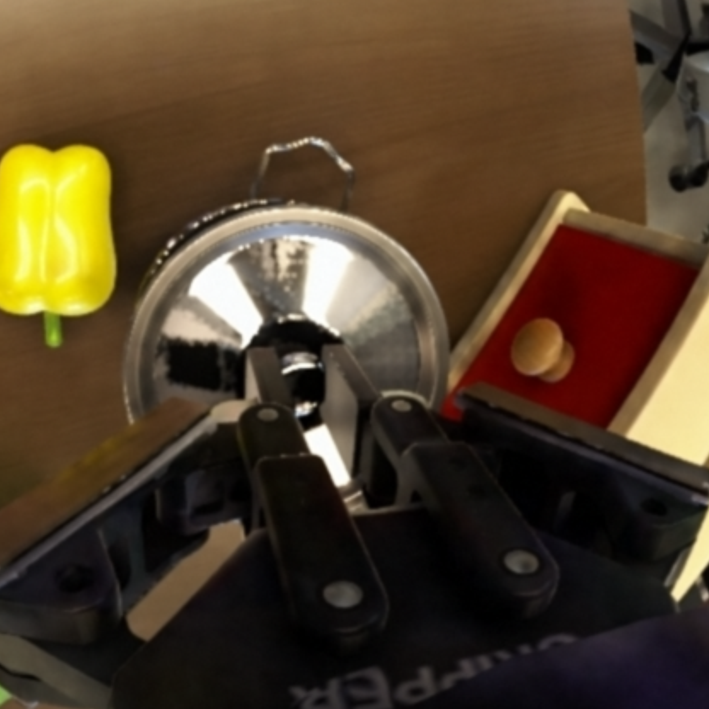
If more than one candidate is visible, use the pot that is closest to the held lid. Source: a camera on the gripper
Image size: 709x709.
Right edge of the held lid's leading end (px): (426, 365)
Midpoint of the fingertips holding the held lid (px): (295, 377)
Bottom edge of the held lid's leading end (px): (286, 504)
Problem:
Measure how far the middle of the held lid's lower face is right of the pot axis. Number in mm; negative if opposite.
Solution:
-5
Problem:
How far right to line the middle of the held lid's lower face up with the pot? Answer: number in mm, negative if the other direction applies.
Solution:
5
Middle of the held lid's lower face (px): (291, 374)
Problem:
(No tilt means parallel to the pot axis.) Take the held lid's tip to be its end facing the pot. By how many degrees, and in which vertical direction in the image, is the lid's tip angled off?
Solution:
11° down
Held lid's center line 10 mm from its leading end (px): (298, 383)
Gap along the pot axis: 44 mm
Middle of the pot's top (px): (268, 336)
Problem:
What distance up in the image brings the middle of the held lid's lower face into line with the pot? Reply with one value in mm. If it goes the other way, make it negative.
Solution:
-6
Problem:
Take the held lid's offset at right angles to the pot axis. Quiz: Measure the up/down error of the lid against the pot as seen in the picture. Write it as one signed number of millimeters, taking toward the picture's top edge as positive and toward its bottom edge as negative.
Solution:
+6 mm
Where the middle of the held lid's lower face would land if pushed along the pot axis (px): (255, 322)
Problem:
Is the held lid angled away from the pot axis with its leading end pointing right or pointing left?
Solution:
Right
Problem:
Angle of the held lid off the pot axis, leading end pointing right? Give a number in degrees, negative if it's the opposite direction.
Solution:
7
